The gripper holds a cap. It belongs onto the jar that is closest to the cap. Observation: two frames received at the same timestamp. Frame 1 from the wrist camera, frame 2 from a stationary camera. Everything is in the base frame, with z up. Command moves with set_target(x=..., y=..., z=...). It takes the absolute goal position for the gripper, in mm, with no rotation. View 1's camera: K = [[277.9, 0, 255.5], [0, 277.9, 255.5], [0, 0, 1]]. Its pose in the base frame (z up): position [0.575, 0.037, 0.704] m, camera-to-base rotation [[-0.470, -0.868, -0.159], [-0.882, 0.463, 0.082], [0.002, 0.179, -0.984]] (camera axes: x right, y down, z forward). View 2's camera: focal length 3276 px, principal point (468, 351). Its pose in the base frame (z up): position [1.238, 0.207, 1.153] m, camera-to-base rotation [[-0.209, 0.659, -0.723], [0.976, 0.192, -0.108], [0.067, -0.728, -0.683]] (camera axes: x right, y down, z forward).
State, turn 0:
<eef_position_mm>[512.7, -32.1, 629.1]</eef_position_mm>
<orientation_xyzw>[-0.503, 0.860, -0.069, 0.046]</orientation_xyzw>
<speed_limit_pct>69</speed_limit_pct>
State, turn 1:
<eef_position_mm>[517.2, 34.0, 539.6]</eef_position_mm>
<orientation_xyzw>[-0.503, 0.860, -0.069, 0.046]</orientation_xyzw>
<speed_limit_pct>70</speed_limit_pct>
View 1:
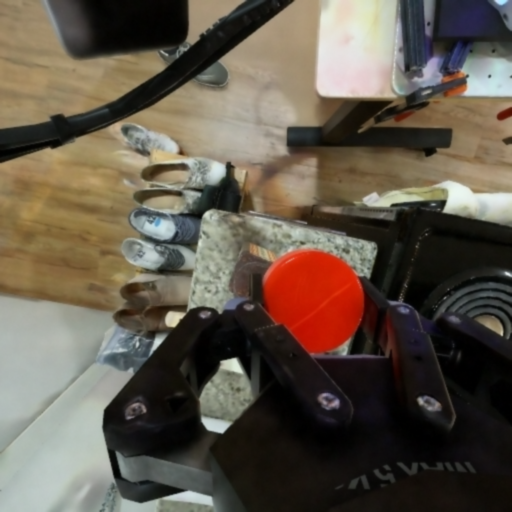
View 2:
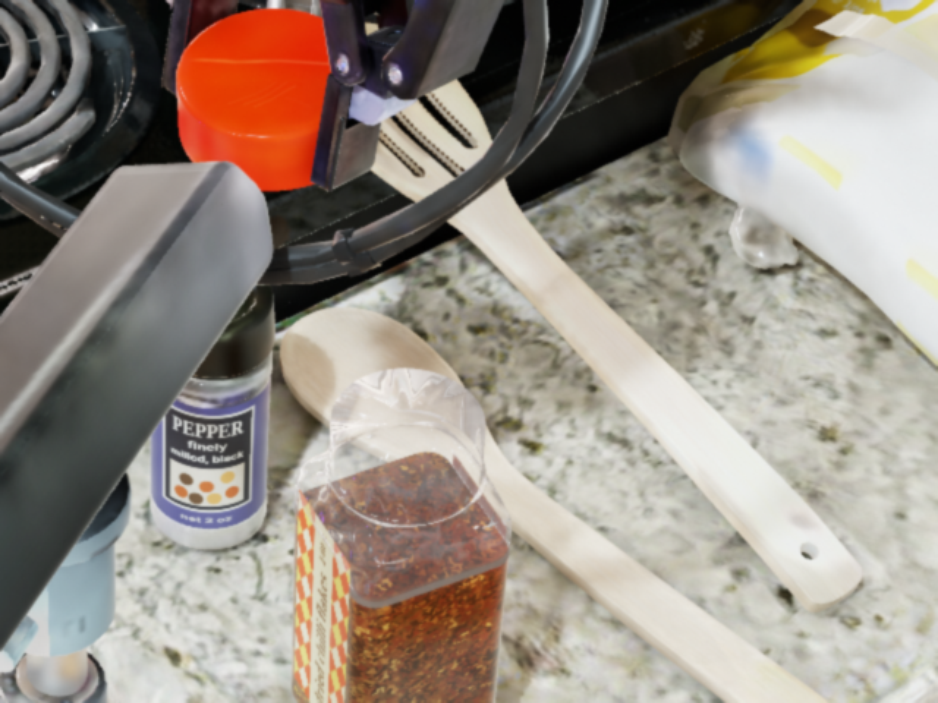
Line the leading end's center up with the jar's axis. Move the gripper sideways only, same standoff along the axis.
set_target(x=499.4, y=77.1, z=539.6)
